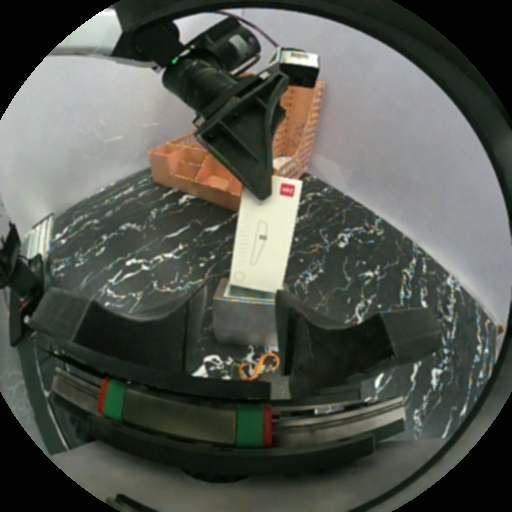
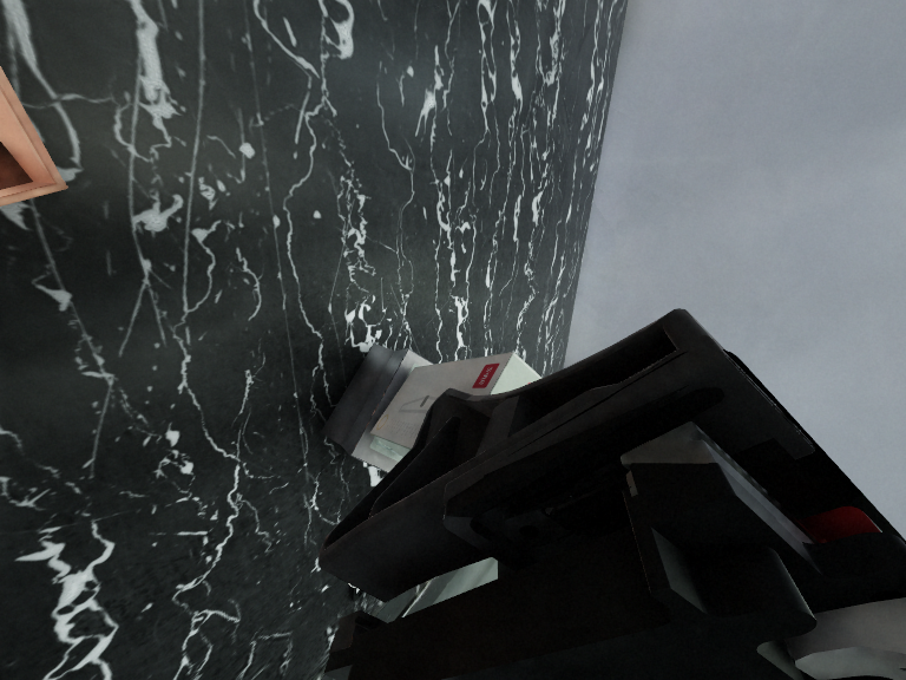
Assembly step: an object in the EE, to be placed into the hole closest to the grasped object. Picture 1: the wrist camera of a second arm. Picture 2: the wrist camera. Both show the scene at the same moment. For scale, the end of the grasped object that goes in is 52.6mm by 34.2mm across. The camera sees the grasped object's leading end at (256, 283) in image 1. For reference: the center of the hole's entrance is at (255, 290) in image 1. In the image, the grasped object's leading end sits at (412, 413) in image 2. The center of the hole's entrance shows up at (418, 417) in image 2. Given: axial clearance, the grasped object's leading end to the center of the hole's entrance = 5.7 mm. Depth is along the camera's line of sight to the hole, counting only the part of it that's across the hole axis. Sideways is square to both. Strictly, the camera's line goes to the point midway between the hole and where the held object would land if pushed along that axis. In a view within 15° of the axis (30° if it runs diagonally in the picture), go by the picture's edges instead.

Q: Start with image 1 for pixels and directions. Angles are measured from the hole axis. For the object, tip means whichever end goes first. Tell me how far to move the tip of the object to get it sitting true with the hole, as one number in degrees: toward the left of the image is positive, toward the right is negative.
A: -3°

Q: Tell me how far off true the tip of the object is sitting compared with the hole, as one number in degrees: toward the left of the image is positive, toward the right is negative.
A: 3°

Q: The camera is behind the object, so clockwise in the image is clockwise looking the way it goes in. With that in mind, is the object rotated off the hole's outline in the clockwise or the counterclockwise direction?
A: It's rotated off in the clockwise direction.

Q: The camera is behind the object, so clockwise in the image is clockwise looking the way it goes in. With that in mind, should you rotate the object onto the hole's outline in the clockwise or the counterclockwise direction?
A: Rotate it in the counterclockwise direction.

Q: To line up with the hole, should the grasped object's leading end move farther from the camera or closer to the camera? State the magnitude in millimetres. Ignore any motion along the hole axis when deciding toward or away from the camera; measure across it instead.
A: closer, 7.2 mm

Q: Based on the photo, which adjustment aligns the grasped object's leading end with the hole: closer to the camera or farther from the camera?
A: closer
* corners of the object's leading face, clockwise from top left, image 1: (235, 273), (280, 282), (280, 294), (228, 284)
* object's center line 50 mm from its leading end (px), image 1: (264, 237)
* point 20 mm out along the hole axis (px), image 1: (257, 273)
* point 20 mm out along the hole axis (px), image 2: (428, 421)
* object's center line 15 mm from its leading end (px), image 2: (421, 414)
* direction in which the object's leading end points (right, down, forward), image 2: [-0.47, 0.12, 0.88]
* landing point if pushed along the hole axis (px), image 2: (409, 412)
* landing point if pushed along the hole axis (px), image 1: (255, 288)

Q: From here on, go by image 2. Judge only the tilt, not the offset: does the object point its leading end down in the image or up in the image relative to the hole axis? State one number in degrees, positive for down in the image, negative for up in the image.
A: 3
